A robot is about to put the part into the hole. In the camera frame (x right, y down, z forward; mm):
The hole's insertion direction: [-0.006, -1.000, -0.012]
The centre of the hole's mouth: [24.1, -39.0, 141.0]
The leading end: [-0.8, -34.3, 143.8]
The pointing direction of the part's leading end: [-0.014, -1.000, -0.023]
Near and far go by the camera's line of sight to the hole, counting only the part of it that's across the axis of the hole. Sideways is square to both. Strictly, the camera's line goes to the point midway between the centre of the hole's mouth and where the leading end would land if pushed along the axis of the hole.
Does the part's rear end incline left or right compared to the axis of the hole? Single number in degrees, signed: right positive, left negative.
0

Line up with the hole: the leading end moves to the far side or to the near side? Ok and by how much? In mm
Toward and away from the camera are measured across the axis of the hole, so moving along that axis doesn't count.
1 mm to the near side

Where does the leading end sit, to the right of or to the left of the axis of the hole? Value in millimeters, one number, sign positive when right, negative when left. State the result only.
-25

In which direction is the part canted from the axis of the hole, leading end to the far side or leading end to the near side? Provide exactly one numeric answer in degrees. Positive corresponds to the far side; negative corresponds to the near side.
-1
